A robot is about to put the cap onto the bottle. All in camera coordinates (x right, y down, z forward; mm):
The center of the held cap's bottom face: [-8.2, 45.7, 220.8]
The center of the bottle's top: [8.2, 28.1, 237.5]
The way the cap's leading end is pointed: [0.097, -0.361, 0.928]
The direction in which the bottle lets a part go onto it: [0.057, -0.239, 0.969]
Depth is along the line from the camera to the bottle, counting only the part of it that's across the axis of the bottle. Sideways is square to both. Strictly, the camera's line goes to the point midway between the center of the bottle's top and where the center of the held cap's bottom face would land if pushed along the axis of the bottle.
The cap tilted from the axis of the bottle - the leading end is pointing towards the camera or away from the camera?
towards

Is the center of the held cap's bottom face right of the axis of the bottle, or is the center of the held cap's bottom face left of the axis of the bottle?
left

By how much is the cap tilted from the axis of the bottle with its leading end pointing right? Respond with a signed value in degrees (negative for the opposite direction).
1

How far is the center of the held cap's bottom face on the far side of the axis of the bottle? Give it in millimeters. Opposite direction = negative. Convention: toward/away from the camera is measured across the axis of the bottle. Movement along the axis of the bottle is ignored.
15
